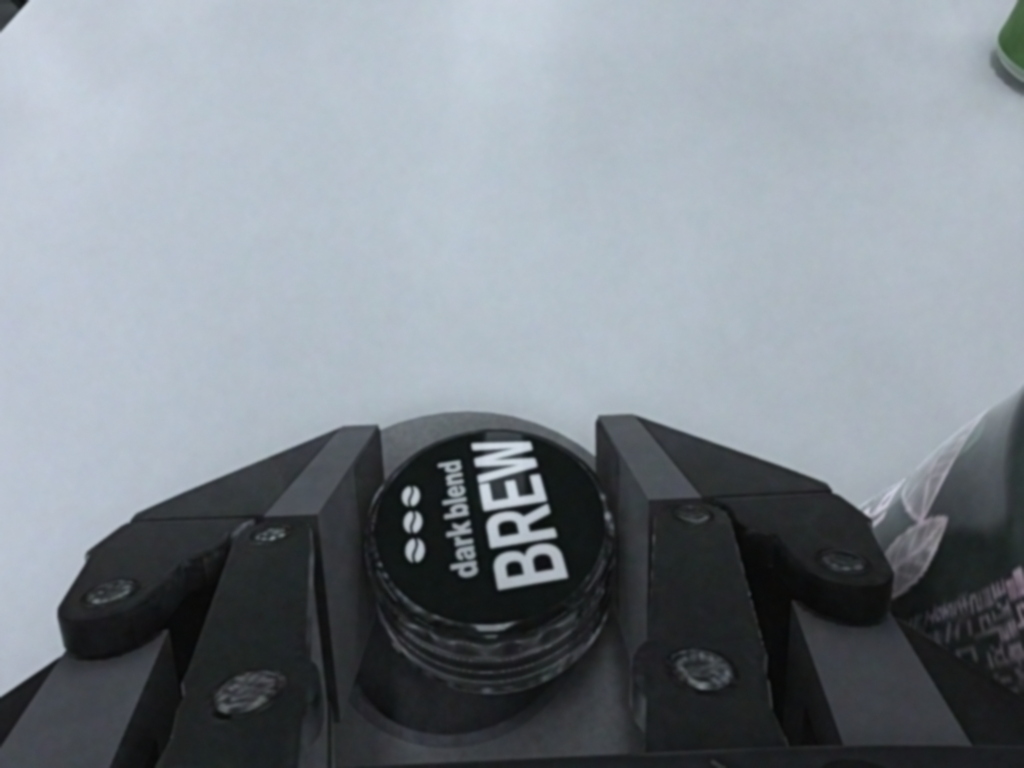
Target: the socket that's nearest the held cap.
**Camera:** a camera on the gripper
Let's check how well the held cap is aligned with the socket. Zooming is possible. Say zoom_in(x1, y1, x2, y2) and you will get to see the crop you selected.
zoom_in(140, 148, 760, 768)
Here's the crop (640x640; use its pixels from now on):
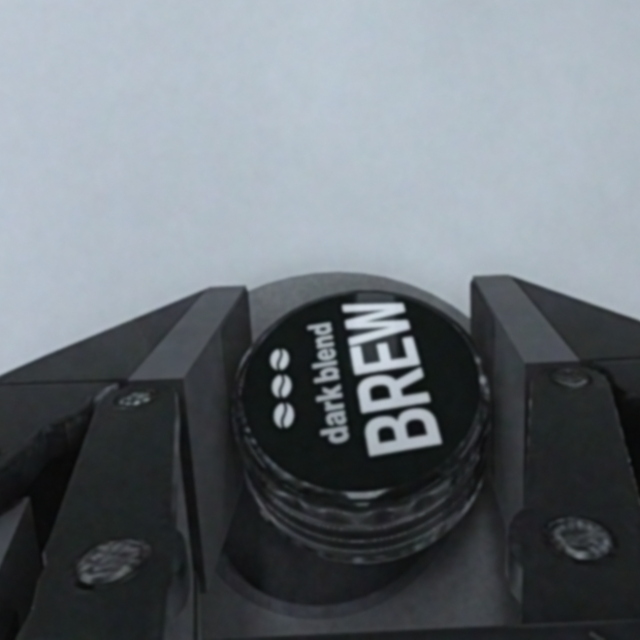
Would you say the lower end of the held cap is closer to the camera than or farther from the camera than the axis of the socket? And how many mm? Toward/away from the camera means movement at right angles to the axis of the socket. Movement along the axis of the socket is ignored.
closer, 2.3 mm
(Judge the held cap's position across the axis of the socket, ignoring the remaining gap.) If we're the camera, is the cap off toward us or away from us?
toward us
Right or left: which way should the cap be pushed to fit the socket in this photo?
It should be pushed to the left.
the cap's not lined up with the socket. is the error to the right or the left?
to the right
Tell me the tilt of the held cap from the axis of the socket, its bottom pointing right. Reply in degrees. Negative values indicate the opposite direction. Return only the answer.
-4
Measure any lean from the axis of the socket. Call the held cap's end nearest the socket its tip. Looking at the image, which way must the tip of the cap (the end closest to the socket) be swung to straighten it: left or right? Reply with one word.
right
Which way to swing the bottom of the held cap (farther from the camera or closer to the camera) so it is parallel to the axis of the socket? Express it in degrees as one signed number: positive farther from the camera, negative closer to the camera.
+12
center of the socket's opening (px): [325, 457]
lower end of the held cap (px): [366, 444]
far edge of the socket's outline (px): [298, 344]
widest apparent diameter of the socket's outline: 270 px
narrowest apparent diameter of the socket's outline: 253 px
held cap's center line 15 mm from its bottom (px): [361, 389]
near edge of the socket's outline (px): [358, 599]
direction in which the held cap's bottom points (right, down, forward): [0.03, 0.74, 0.67]
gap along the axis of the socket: 8.2 mm
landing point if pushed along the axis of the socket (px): [368, 458]
